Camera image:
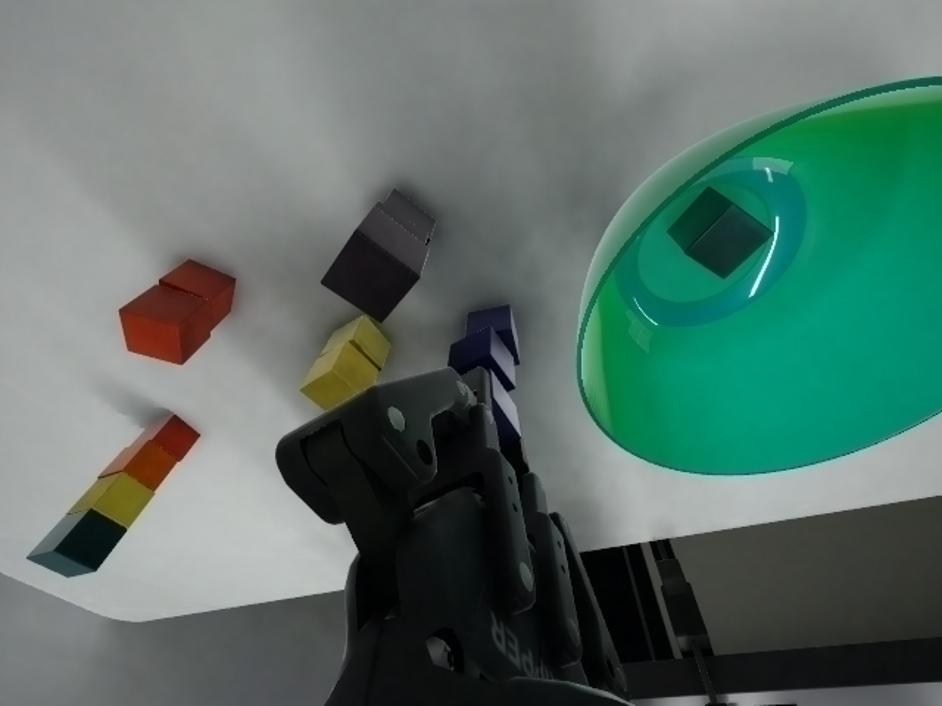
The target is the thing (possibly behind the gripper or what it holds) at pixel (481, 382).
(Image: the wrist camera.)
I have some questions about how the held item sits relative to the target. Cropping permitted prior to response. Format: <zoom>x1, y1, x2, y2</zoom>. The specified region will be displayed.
<zoom>400, 330, 550, 480</zoom>
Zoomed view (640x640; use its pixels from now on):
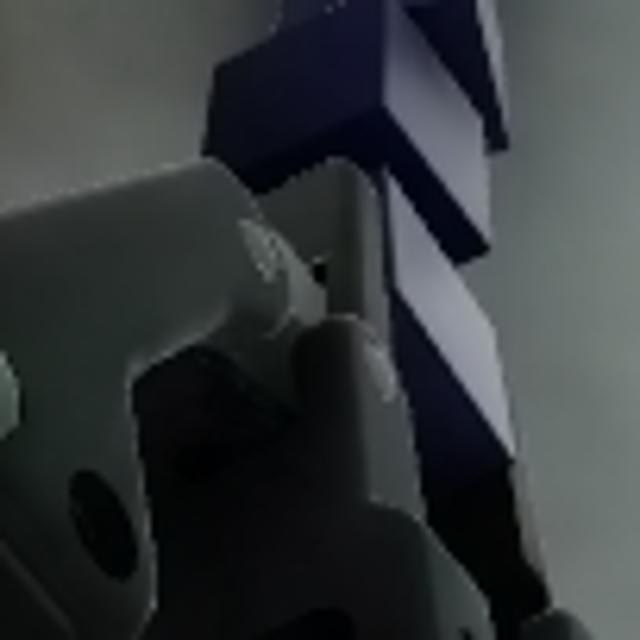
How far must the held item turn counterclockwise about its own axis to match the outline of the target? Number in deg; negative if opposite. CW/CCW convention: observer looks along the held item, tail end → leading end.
+1
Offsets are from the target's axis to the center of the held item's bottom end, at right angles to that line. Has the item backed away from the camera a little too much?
Yes
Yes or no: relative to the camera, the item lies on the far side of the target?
Yes
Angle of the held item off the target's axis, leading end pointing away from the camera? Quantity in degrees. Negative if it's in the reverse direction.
+11
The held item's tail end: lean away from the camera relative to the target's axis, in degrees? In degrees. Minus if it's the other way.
-11
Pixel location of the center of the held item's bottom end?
[343, 297]
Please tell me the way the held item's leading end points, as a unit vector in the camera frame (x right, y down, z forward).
[0.00, -0.44, 0.90]
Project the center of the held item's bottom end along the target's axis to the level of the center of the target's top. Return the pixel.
[344, 254]
